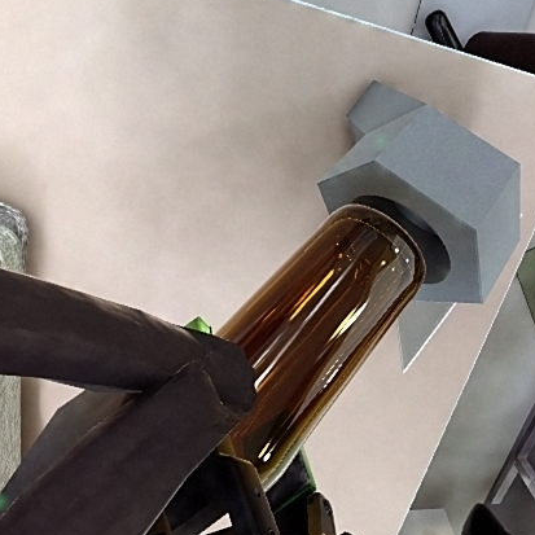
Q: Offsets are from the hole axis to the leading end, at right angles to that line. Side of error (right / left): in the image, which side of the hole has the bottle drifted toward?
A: Left

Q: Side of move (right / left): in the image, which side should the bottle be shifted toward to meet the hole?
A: Right

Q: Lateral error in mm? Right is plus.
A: -5 mm

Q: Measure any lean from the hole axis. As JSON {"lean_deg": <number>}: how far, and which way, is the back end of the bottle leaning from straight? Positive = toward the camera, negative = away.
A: {"lean_deg": -2}

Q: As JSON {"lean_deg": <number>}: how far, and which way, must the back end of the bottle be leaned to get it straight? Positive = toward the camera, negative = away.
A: {"lean_deg": 2}

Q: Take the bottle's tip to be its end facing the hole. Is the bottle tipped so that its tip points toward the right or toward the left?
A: Its tip points toward the right.

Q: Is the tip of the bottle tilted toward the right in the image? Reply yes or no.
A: yes

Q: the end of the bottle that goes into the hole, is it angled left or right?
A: right

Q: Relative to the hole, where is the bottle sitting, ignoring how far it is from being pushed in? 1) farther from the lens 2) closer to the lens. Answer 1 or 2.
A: 1

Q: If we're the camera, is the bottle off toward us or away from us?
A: away from us
